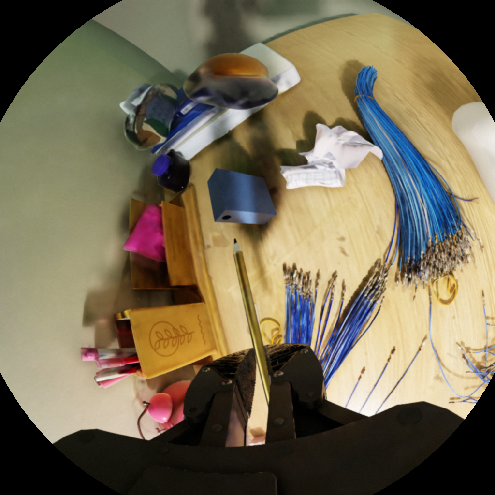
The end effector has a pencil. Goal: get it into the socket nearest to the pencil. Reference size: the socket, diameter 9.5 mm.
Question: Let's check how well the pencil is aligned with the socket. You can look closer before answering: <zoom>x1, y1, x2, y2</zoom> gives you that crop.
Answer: <zoom>170, 200, 270, 300</zoom>
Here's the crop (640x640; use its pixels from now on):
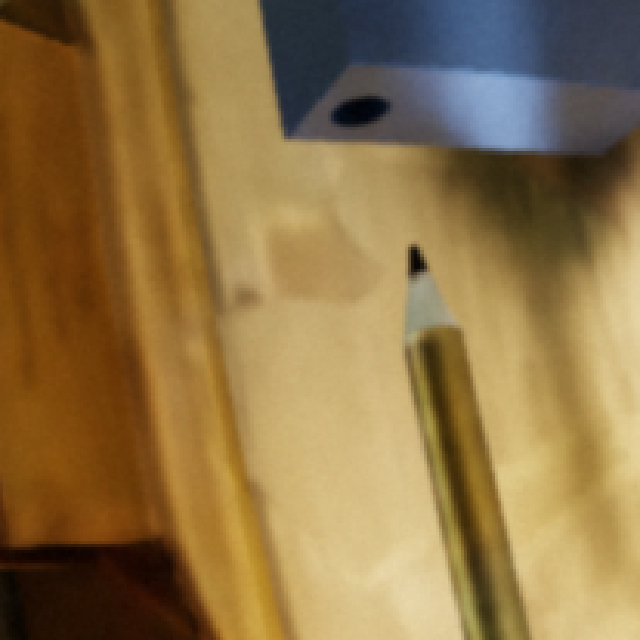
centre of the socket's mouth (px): (360, 111)
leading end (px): (412, 244)
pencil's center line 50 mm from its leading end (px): (486, 587)
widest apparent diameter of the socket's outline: 60 px
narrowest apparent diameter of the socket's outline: 27 px
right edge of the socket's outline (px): (390, 104)
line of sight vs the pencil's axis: 65°
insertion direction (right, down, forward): [-0.24, -0.93, 0.29]
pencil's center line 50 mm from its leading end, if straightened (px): (495, 588)
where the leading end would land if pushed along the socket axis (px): (376, 89)
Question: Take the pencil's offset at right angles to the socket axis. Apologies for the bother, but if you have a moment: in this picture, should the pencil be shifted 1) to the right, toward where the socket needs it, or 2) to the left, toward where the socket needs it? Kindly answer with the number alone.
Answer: 2
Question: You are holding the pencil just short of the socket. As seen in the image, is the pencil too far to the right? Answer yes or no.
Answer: Yes
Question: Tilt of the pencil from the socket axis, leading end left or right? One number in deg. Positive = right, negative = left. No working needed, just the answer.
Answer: 1
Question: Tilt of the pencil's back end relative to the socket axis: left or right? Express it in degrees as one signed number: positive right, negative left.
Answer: -1
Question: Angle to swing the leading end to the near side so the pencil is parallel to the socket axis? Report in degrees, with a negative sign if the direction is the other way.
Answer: 4
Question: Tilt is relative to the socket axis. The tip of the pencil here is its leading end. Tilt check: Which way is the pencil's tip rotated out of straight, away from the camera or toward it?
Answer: The tip is rotated 4° away from the camera.
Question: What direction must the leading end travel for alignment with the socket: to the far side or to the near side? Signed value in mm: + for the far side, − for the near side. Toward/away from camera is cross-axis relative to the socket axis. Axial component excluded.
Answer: 6.0
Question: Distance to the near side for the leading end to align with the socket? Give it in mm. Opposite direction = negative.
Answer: -6.0
